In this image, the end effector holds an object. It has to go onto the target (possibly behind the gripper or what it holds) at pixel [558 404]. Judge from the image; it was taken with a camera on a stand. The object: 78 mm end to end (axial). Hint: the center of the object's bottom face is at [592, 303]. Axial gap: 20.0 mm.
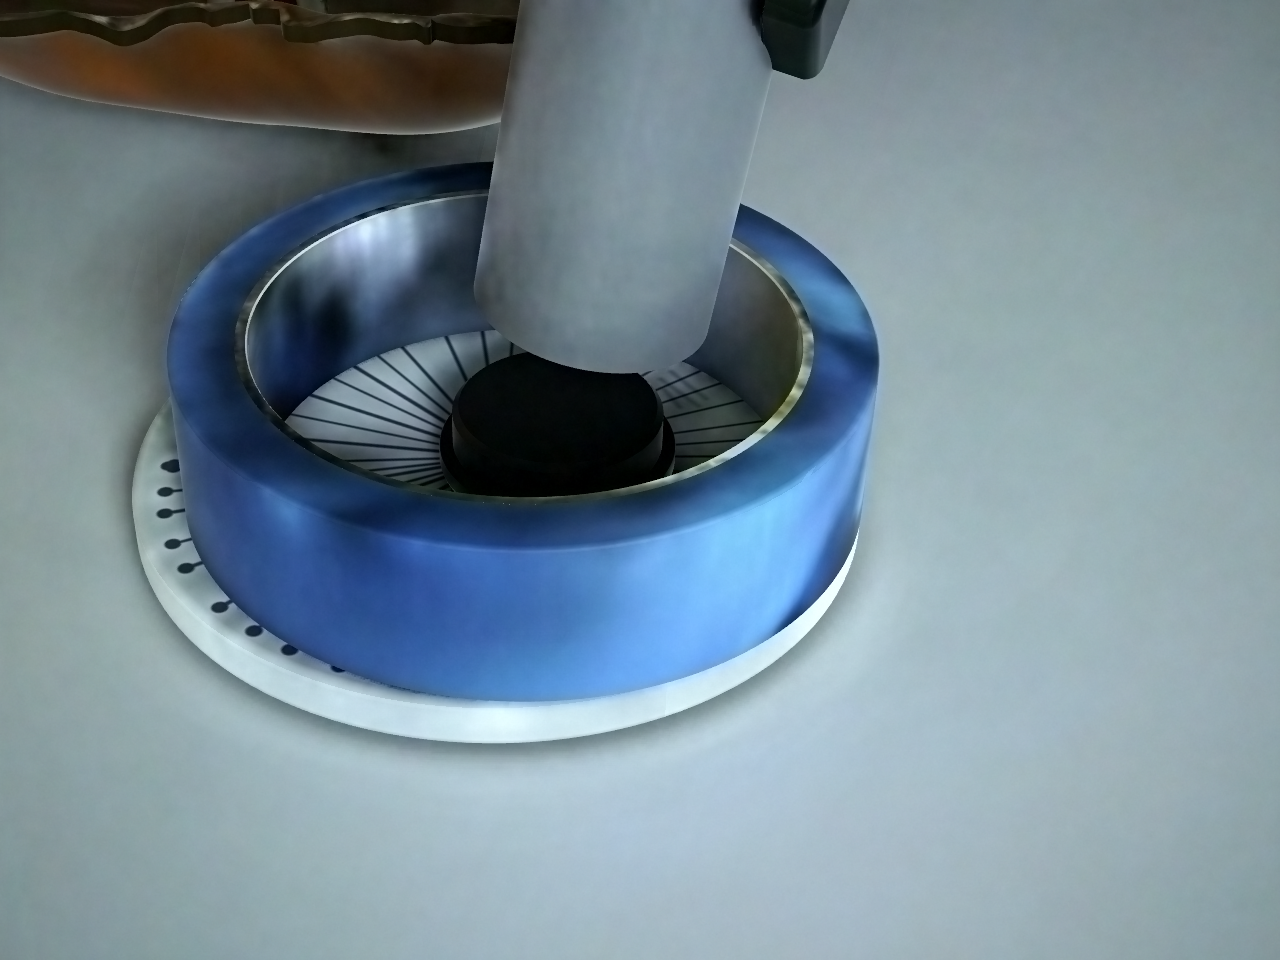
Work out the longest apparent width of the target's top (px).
214 px
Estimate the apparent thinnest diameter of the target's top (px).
122 px
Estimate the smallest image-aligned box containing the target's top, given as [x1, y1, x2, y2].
[451, 345, 664, 467]
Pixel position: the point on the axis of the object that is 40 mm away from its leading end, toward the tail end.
[649, 25]
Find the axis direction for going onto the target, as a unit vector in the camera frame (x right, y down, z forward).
[-0.03, 0.80, 0.60]
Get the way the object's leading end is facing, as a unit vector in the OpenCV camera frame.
[-0.19, 0.78, 0.60]
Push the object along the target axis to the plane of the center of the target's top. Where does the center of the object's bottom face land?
[589, 426]
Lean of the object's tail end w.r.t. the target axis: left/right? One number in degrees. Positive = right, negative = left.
+9
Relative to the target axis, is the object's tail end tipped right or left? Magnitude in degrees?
right, 9°
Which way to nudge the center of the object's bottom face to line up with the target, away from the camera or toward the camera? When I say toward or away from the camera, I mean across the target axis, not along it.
away
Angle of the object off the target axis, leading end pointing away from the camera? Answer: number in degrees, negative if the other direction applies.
+1
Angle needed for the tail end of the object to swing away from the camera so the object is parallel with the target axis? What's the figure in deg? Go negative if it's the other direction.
+1
